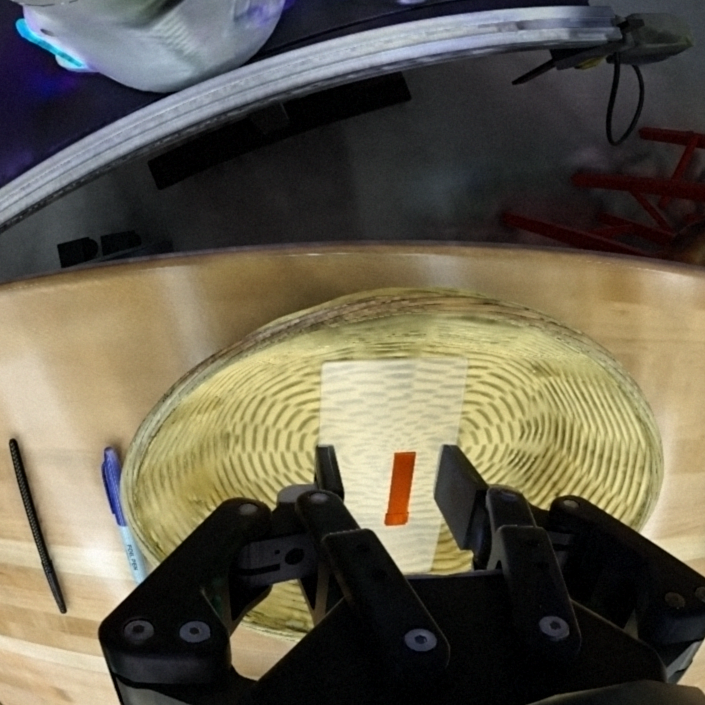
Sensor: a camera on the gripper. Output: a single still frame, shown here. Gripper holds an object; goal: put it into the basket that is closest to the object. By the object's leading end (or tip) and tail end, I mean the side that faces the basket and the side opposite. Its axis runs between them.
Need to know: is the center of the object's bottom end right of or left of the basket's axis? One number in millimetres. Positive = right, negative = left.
-6.8
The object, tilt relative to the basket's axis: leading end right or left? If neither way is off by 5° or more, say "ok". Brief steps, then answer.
Leading end at (385, 477)
10 mm back along its center line: (391, 492)
If it were straight, that would be at (387, 493)
The difference has a component of 4.0 px right
At about 2.93 px/mm, that's 4.0 / 2.93 = 1.4 mm
Its tail end leans asin(1.4 / 10) = 8° that way, so its leading end points left
Answer: Left
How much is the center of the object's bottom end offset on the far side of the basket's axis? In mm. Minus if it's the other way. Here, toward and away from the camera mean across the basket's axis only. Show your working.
Leading end at (385, 477), basket at (411, 522)
Gap along the axis ≈ 6.6 mm
Pushed straight in, it lands at (383, 468)
Its miss has a component of 58.5 px toward the camera
Scale that way ≈ 2.1 px/mm
Offset = 58.5 / 2.1 = 27.9 mm
Answer: -27.9
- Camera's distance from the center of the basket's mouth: 19.5 cm
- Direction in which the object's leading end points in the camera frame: [-0.02, -0.40, 0.92]
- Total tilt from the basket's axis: 8°
